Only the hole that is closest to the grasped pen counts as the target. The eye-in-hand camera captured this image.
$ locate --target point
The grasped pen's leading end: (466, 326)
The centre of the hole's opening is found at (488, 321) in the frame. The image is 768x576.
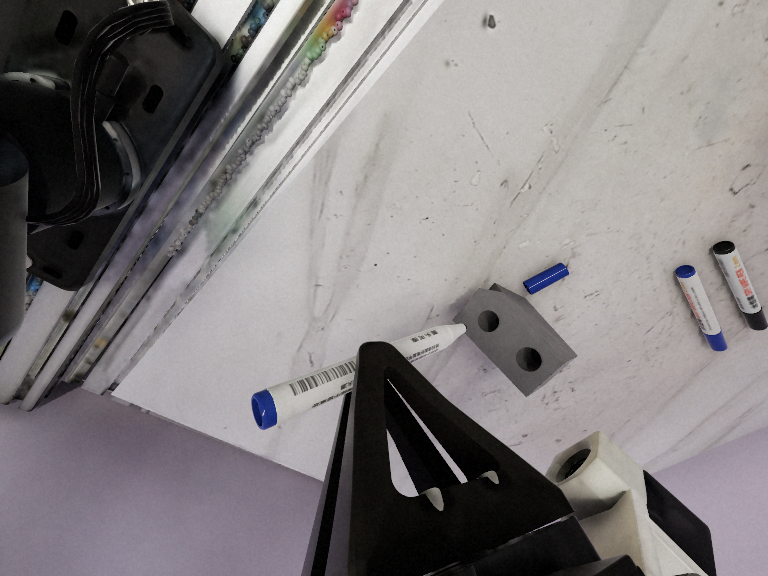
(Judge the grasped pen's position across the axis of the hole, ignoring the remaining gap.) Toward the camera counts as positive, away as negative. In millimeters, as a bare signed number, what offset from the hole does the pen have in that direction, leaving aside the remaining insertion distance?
-1
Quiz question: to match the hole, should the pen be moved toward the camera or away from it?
Toward it
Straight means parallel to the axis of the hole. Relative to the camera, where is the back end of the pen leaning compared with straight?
Away from the camera
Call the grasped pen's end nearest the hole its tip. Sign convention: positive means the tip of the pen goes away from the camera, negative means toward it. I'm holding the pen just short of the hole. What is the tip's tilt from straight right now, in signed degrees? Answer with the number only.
-7
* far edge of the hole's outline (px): (477, 321)
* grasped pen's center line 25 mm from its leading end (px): (442, 336)
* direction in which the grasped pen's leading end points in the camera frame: [0.74, -0.14, 0.66]
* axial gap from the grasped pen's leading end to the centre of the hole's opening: 0.031 m
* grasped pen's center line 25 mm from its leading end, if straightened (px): (446, 327)
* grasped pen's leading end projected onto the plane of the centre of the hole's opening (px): (486, 325)
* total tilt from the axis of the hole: 14 deg
